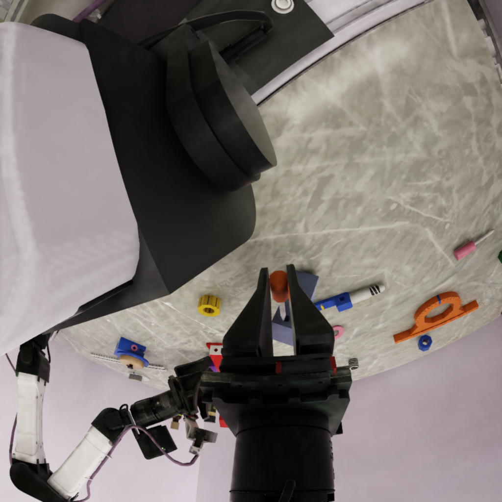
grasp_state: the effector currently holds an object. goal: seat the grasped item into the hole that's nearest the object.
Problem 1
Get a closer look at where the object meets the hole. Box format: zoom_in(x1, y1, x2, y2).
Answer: zoom_in(230, 260, 330, 360)
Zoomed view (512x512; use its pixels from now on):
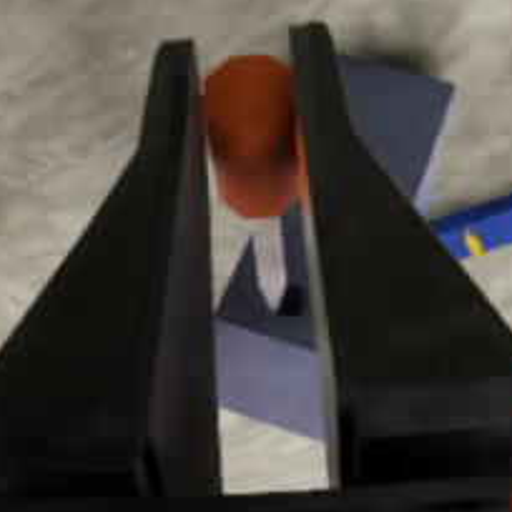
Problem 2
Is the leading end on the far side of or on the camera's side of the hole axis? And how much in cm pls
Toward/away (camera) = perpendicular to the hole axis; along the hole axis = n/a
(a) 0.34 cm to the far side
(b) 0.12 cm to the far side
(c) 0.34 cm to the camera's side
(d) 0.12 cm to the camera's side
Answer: c
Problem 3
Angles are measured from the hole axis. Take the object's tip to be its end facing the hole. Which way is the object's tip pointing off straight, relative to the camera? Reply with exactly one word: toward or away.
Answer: away
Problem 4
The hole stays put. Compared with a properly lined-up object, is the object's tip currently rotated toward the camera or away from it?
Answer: The tip is rotated 5° away from the camera.
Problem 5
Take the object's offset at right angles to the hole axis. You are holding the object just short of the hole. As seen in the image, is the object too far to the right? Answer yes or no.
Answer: No
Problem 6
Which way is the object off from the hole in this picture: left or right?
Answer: left
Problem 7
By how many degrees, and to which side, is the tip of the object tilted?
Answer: 4° to the right
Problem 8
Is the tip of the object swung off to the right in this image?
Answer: Yes.
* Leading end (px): (274, 306)
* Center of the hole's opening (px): (289, 300)
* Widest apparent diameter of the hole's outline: 38 px
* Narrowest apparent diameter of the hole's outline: 33 px
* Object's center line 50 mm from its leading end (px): (260, 176)
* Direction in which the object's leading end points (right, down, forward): [0.16, 0.65, 0.74]
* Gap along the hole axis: 0.34 cm
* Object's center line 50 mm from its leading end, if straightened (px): (282, 153)
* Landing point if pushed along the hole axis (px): (274, 314)
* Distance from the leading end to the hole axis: 0.44 cm
